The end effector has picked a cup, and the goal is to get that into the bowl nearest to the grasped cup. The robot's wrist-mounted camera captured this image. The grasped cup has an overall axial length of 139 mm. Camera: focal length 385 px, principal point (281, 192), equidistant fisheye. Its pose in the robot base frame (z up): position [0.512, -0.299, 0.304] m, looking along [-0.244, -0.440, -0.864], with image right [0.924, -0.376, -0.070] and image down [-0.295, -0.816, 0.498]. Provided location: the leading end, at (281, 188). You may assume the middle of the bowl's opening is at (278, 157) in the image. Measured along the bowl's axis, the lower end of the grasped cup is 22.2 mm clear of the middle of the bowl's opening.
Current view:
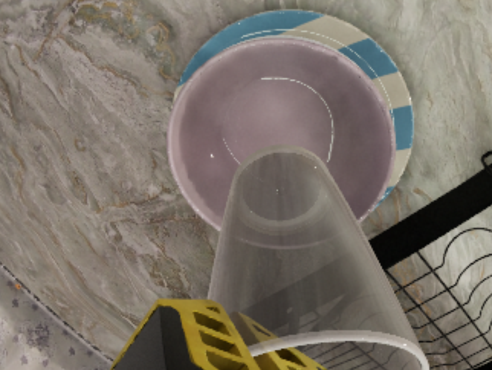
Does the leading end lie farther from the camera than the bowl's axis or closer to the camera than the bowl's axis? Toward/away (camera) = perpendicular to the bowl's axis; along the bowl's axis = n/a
farther

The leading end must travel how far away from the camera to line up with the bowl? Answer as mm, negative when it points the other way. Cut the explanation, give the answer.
-9.9

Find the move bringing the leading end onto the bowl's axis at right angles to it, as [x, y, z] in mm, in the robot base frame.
[1.0, 10.9, 0.0]

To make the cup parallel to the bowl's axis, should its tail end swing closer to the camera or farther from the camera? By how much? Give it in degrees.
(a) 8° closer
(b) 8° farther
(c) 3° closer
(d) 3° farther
c

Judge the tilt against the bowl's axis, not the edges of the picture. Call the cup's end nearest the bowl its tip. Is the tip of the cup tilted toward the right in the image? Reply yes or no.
no

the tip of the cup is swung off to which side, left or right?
left

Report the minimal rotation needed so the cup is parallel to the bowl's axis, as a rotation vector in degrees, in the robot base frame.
[-7, -6, 0]

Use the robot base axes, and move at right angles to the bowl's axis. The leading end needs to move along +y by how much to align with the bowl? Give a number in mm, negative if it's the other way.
10.9

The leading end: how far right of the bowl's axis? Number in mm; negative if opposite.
4.6
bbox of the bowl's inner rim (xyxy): [170, 45, 391, 246]
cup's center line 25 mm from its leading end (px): (284, 212)
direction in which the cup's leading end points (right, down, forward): [-0.08, -0.55, 0.83]
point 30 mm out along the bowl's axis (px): (275, 178)
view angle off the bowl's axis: 25°
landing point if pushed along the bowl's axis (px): (283, 171)
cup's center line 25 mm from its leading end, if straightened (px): (278, 209)
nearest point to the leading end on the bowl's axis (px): (276, 172)
